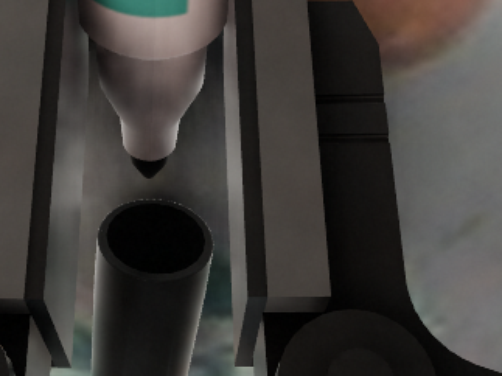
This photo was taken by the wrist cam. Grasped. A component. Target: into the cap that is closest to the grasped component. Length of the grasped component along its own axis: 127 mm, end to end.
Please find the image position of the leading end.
(148, 173)
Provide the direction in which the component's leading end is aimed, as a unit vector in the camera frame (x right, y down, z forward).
[-0.01, 0.65, 0.76]
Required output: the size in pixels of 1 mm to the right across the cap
7.7
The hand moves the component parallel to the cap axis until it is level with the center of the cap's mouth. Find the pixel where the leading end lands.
(143, 223)
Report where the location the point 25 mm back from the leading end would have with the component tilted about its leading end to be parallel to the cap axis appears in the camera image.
(167, 3)
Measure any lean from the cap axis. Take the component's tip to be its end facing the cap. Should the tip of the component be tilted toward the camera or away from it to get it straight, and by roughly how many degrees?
Toward the camera, 8°
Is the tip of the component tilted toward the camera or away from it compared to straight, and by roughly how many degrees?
Away from the camera, 8°
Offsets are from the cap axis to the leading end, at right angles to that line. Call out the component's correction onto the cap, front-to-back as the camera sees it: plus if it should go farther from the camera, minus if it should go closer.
-2.4 mm
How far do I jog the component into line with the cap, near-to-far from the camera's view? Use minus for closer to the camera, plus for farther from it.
-2.4 mm
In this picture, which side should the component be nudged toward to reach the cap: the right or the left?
It should be nudged toward the right.
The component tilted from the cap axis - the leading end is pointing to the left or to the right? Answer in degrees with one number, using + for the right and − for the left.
3
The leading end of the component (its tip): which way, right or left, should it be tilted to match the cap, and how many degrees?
Left, 3°
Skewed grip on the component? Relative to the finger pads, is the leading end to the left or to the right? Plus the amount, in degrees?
Left, 2 degrees
